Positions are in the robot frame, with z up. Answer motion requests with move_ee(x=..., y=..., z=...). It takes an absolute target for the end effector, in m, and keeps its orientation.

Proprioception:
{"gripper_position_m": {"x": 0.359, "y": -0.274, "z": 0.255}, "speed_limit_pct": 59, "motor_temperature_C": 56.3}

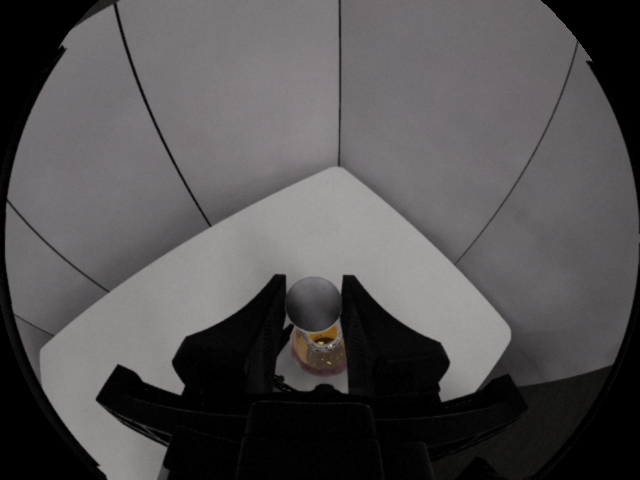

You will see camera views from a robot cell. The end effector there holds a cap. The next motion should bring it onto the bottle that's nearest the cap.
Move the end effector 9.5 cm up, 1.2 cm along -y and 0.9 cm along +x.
move_ee(x=0.368, y=-0.286, z=0.350)
